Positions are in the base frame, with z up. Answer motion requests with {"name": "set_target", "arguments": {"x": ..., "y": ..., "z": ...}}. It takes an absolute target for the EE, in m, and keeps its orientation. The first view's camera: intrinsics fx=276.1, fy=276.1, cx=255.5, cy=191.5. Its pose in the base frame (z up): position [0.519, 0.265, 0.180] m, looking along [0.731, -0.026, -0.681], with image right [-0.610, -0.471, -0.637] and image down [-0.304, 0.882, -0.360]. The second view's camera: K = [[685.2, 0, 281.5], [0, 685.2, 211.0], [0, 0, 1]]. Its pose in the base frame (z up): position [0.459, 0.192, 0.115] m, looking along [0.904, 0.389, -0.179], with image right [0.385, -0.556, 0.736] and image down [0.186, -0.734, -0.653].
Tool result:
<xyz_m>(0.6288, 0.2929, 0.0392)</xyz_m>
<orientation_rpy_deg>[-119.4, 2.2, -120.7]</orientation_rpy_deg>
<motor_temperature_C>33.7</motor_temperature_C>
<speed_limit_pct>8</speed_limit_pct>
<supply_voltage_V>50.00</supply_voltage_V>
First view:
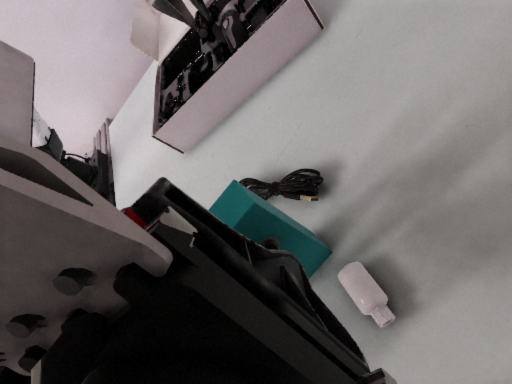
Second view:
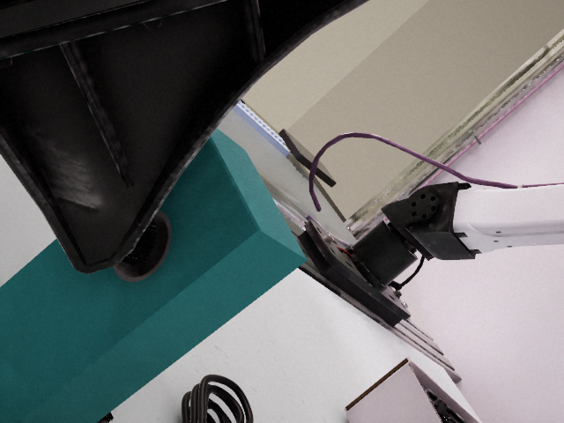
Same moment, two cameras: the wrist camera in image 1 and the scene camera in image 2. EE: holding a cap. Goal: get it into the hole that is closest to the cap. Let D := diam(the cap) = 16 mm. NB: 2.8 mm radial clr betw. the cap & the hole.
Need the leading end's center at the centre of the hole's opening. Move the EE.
{"name": "set_target", "arguments": {"x": 0.6308, "y": 0.2933, "z": 0.0375}}
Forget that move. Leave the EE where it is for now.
{"name": "set_target", "arguments": {"x": 0.6288, "y": 0.2929, "z": 0.0392}}
